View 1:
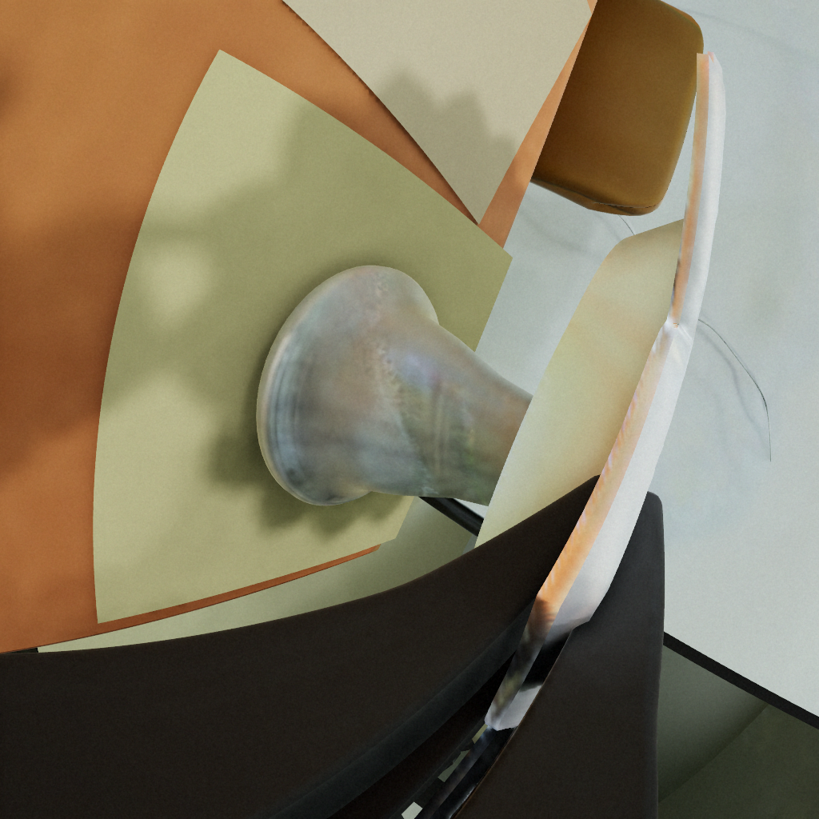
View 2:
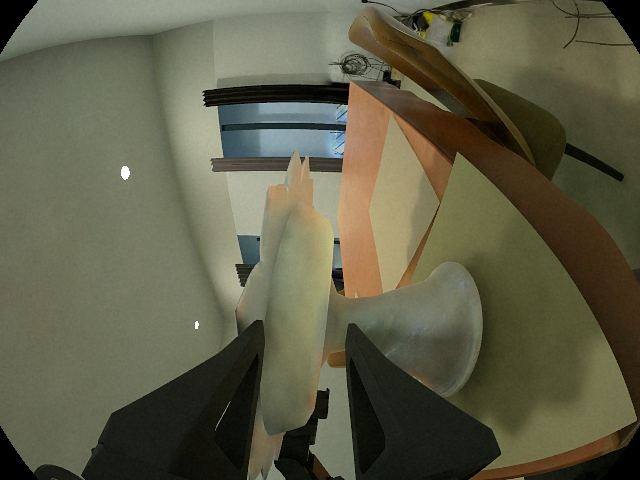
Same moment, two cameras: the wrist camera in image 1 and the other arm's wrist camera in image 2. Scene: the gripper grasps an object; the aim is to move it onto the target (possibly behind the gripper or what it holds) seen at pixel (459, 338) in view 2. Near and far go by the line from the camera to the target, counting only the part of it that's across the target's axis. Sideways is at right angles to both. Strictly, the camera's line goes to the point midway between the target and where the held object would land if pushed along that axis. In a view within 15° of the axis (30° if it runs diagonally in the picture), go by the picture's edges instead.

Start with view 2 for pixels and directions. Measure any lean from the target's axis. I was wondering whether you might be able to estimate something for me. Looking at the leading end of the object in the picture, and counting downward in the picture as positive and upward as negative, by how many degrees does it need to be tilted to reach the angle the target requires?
-6.1°
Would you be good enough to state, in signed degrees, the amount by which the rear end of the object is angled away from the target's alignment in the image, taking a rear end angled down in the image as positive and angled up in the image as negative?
-6.1°
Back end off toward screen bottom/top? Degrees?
Toward screen top, 6.1°
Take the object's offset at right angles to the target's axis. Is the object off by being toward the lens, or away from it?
Away from the lens, 7.0 mm.
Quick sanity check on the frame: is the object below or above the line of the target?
Above
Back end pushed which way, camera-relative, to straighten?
Toward the camera.
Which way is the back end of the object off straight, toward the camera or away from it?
Away from the camera, by 2.9°.
